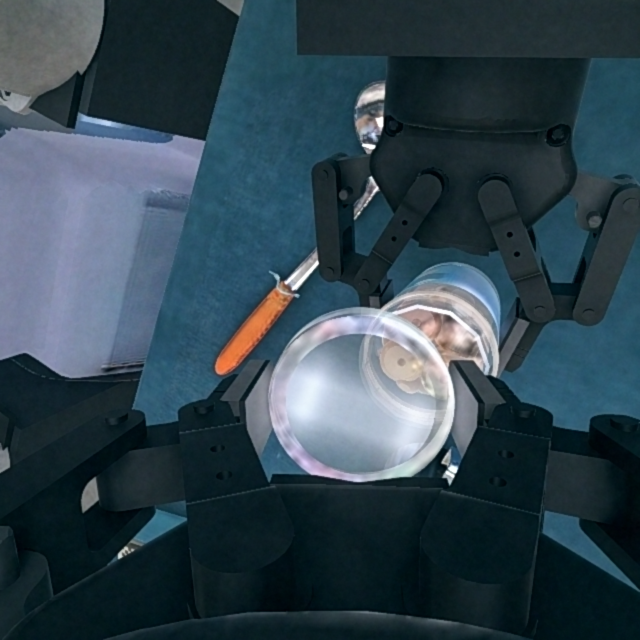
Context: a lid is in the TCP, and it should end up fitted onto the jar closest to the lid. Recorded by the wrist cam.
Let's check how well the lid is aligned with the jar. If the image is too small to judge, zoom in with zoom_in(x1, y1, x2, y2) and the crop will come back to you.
zoom_in(170, 180, 550, 560)
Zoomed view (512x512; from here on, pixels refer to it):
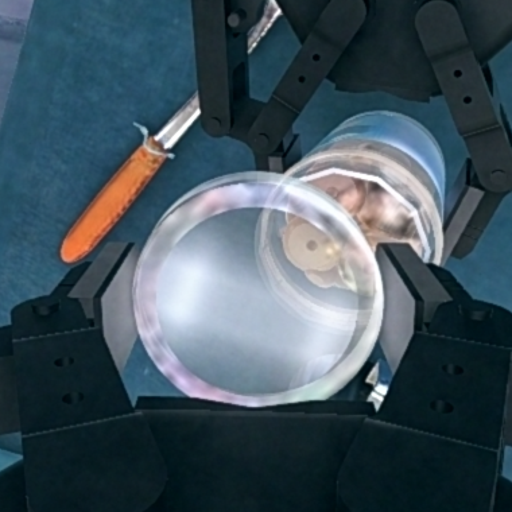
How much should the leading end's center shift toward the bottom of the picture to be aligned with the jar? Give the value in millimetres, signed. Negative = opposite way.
3.4
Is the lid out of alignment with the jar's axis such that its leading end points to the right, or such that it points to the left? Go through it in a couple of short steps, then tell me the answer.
Leading end at (255,286)
10 mm back along its center line: (255,302)
If it were straight, that would be at (243,303)
The difference has a component of 11.3 px to the right
At about 4.38 px/mm, that's 11.3 / 4.38 = 2.6 mm
Its rear end leans asin(2.6 / 10) = 15° that way, so its leading end points to the left
Answer: Left
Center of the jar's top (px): (337,251)
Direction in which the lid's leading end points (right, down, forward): [0.10, -0.20, 0.97]
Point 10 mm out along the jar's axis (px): (331,263)
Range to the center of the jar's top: 19.0 cm
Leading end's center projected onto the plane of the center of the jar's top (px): (294,235)
